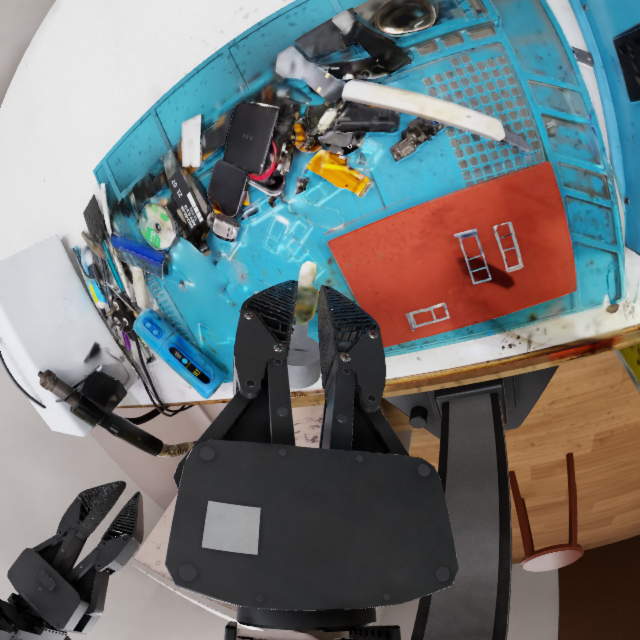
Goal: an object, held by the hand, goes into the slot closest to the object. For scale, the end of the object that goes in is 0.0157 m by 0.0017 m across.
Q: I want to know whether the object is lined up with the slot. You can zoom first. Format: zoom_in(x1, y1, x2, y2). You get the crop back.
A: zoom_in(240, 240, 400, 400)
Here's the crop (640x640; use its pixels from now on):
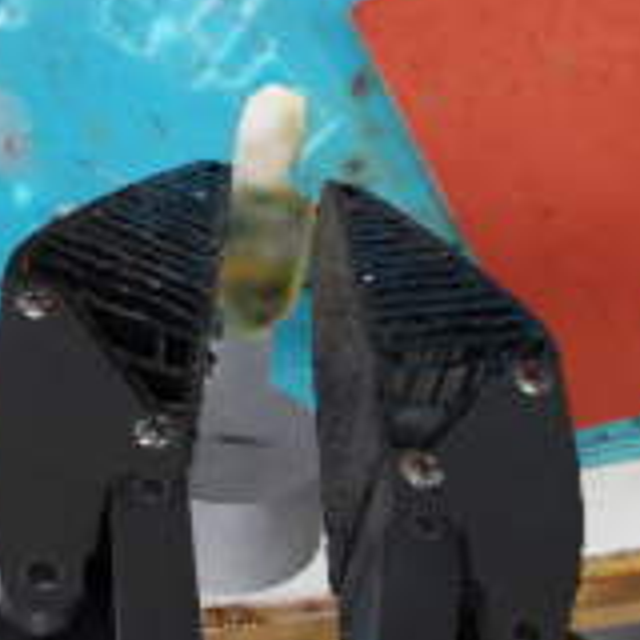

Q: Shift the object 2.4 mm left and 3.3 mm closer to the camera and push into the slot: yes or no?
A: No. Swing the object's back end 3 degrees closer to the camera, pivoting on its leading end. Roll it 7 degrees clockwise, as seen from its back end. Then make that move, and slide it straight in.

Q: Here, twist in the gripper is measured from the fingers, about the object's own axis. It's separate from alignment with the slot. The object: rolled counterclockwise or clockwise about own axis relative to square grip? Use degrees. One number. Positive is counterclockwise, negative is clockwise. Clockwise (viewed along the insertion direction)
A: 1

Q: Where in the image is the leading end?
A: [249, 339]

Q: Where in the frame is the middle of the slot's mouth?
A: [229, 439]

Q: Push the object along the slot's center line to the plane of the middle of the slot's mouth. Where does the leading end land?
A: [244, 428]

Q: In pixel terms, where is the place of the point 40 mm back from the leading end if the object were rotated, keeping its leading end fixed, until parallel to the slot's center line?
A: [263, 120]

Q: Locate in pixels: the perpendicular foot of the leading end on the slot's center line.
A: [234, 349]
